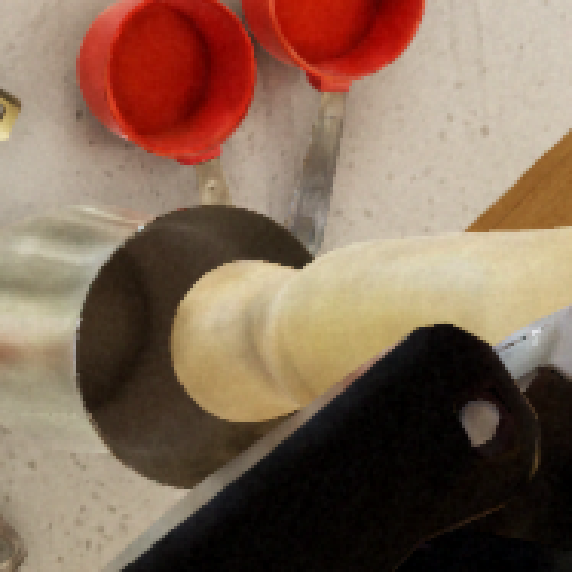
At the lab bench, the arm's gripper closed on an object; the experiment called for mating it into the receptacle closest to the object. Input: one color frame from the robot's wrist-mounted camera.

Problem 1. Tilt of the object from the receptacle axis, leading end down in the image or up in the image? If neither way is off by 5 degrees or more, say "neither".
neither
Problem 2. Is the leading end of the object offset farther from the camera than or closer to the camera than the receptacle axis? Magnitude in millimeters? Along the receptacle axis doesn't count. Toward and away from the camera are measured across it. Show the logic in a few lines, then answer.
Leading end at (248, 340), receptacle at (213, 346)
Gap along the axis ≈ 26.0 mm
Pushed straight in, it lands at (210, 335)
Its miss has a component of 5.2 px closer to the camera
Scale that way ≈ 3.29 px/mm
Offset = 5.2 / 3.29 = 1.6 mm
Answer: Closer, 1.6 mm
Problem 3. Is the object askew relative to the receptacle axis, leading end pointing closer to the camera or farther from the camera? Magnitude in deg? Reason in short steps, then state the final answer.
Leading end at (248, 340)
50 mm back along its center line: (305, 338)
If it were straight, that would be at (337, 353)
The difference has a component of 33.0 px closer to the camera
At about 3.79 px/mm, that's 33.0 / 3.79 = 8.7 mm
Its tail end leans asin(8.7 / 50) = 10° that way, so its leading end points farther from the camera
Answer: Farther, 10 degrees
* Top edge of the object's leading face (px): (261, 262)
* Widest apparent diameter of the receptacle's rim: 281 px
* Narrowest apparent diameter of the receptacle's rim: 255 px
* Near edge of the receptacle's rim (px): (78, 326)
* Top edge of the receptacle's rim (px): (237, 209)
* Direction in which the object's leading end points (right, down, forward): [-0.41, 0.14, 0.90]
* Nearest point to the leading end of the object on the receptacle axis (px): (252, 352)
